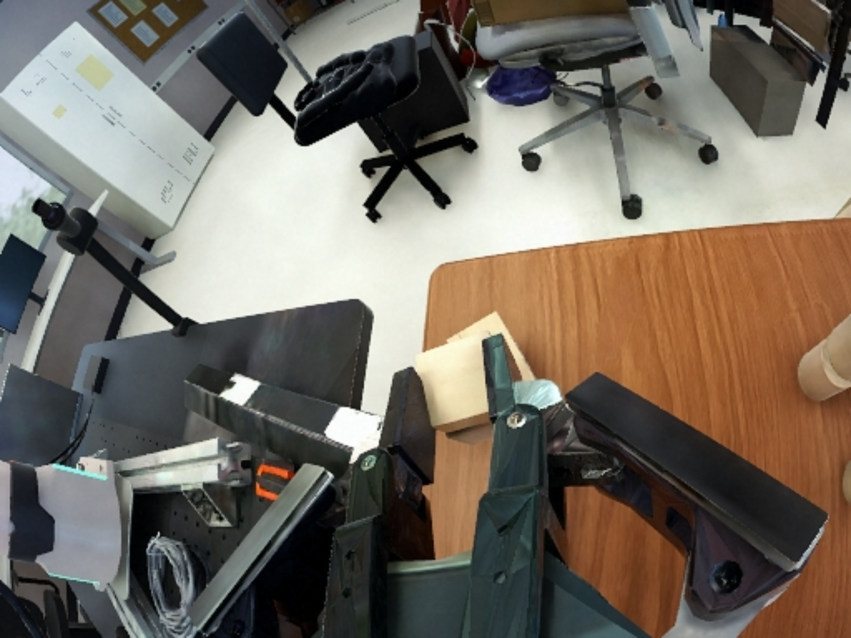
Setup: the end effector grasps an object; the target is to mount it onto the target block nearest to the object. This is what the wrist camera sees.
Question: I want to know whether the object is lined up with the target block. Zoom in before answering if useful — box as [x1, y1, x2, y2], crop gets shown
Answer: [370, 320, 570, 520]
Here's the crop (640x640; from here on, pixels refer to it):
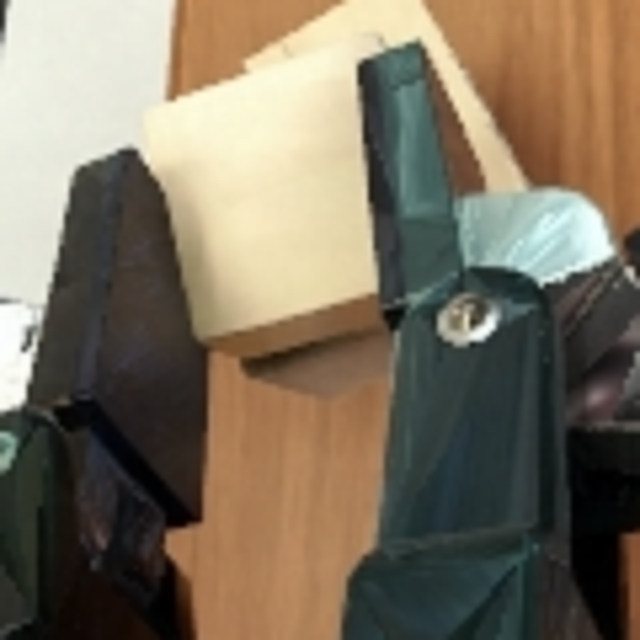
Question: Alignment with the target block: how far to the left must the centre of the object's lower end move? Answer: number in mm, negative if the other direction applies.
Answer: 0.4
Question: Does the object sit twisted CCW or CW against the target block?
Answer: It sits twisted 4.3° CW.
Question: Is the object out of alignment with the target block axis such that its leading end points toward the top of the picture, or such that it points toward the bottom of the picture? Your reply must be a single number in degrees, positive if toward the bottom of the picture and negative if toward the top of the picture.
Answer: 0.0
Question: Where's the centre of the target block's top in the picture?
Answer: (319, 220)
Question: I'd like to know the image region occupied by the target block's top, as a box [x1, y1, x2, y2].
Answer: [179, 61, 475, 381]
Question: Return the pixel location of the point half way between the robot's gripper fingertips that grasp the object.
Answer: (279, 168)
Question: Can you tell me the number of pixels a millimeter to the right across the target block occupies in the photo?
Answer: 8.0
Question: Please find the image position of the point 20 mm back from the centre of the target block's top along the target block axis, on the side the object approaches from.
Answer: (258, 175)
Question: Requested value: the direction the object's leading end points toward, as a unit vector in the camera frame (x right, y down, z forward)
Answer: [0.41, 0.40, 0.82]
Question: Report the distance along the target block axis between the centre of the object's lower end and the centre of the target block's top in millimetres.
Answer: 0.2 mm
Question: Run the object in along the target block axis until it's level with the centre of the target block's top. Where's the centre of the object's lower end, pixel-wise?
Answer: (322, 217)
